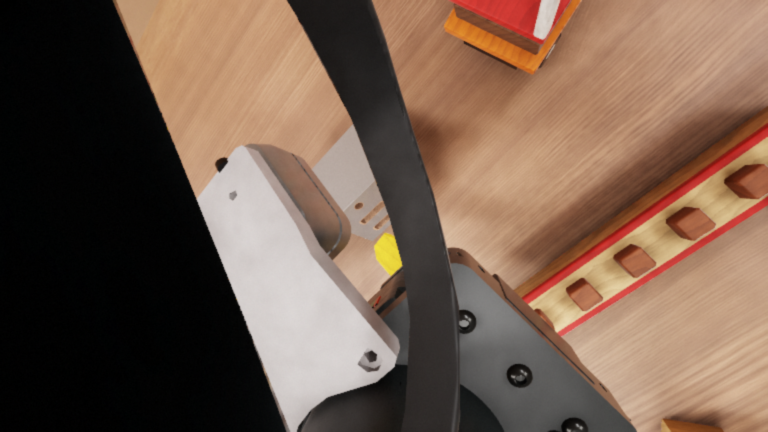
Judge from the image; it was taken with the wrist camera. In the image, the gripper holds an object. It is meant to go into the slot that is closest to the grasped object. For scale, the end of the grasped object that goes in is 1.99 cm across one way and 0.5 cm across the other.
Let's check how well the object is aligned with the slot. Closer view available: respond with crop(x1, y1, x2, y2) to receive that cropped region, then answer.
crop(320, 170, 420, 270)
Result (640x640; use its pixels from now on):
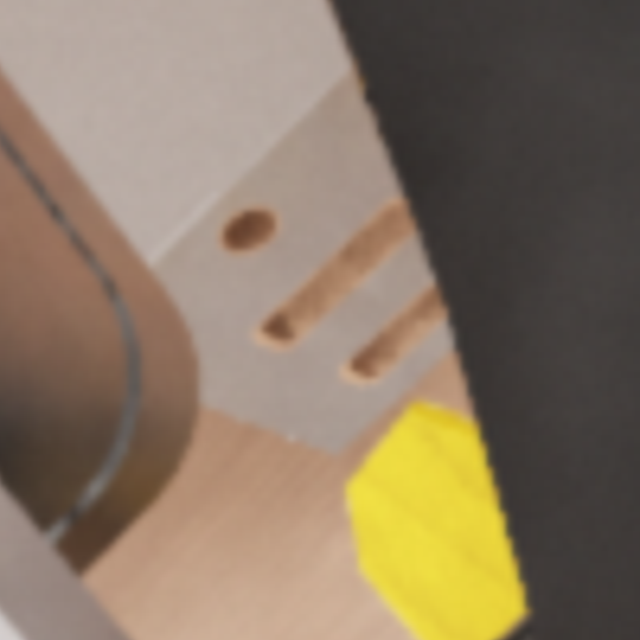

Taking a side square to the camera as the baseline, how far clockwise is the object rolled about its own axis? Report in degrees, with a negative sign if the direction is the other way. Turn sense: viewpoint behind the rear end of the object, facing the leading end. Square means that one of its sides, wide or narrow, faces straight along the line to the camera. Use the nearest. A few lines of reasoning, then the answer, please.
Across its leading end, its midline runs from (351, 491) to (429, 395)
Square to the camera, that would run from (333, 482) to (446, 405)
So it's rolled about 31° counterclockwise
=> -31

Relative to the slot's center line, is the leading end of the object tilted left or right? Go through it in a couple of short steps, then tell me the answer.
Leading end at (390, 444)
10 mm back along its center line: (439, 518)
If it were straight, that would be at (431, 521)
The difference has a component of 8.6 px right
At about 10.45 px/mm, that's 8.6 / 10.45 = 0.8 mm
Its rear end leans asin(0.8 / 10) = 5° that way, so its leading end points left
=> Left

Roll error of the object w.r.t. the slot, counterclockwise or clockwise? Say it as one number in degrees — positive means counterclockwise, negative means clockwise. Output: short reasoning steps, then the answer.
Across its leading end, its midline runs from (351, 491) to (429, 395)
Matched to the slot, that would run from (344, 490) to (436, 397)
So it's rolled about 9° counterclockwise
=> 9

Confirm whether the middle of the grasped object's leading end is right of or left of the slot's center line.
Left

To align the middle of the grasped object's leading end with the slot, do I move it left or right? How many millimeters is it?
Right, 3.8 mm
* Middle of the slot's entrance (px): (340, 274)
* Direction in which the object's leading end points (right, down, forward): [-0.48, -0.67, 0.57]
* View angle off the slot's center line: 53°
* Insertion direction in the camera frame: [-0.40, -0.70, 0.59]
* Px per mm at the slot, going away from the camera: 5.8

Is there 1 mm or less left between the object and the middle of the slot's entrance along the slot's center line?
No
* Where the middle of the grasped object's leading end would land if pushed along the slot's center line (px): (309, 292)
